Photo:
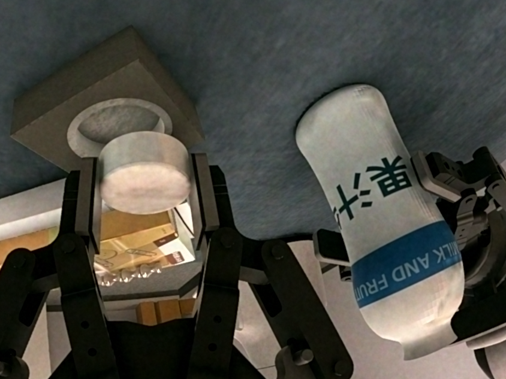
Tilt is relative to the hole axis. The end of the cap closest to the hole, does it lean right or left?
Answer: It leans right.

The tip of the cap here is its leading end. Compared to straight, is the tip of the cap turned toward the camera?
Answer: No

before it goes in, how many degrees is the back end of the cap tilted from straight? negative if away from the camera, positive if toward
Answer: +4.3°

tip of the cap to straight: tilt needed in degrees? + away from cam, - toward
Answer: -4.3°

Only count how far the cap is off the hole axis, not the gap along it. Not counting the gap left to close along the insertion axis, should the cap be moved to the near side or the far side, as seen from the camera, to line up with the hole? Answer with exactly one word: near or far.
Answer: near

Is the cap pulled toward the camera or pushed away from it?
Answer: pushed

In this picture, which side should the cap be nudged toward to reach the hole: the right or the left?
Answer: It should be nudged toward the left.

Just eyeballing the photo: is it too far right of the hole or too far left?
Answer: It's too far right.

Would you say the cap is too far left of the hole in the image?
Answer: No
